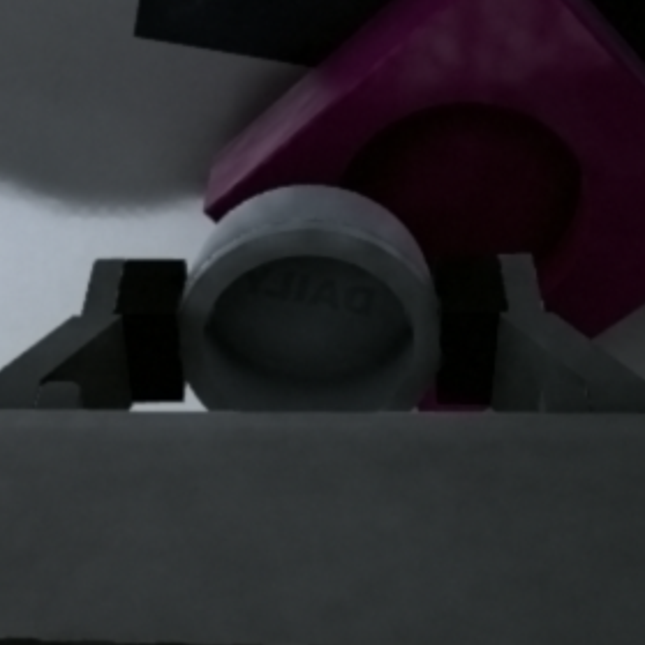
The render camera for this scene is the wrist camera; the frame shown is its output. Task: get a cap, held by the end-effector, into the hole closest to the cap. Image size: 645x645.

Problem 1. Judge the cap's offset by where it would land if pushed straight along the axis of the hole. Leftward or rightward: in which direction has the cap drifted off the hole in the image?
Leftward

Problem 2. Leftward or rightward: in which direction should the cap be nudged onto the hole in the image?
Rightward

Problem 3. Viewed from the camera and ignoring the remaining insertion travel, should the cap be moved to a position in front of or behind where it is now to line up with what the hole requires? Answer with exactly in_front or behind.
in_front

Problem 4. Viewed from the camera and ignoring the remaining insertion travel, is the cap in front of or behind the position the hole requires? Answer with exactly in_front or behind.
behind
